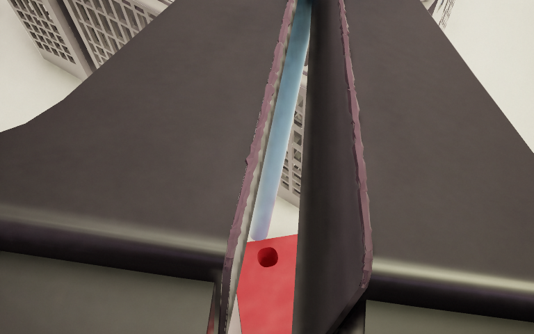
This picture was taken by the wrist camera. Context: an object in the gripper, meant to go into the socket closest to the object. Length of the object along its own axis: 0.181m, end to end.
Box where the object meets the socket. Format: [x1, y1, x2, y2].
[210, 180, 320, 290]
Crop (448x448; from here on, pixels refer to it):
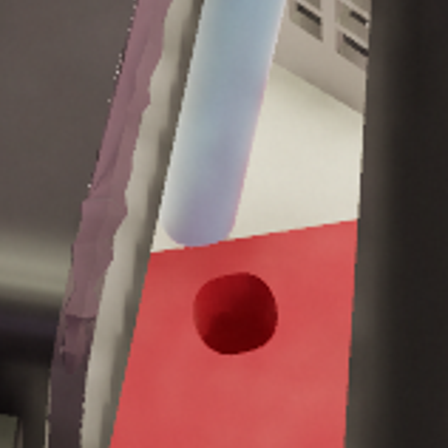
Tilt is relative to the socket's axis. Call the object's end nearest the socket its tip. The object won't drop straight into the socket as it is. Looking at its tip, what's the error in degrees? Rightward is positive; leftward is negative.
-6°
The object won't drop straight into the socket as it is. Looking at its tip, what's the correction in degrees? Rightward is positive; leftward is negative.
+6°
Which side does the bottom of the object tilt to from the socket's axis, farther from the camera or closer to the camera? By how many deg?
4° farther
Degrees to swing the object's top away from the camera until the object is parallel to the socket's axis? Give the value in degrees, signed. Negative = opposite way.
4
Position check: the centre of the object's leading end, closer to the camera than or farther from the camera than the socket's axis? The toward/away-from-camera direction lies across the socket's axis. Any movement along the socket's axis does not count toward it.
Farther
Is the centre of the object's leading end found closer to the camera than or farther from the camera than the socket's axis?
Farther
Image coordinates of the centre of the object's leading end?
[196, 214]
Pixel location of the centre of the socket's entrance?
[235, 313]
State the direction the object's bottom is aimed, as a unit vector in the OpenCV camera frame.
[-0.07, 0.42, 0.91]
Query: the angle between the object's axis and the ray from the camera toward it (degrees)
18
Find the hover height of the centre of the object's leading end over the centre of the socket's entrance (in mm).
9.7
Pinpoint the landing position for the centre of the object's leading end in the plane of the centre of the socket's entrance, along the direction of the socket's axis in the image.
[202, 248]
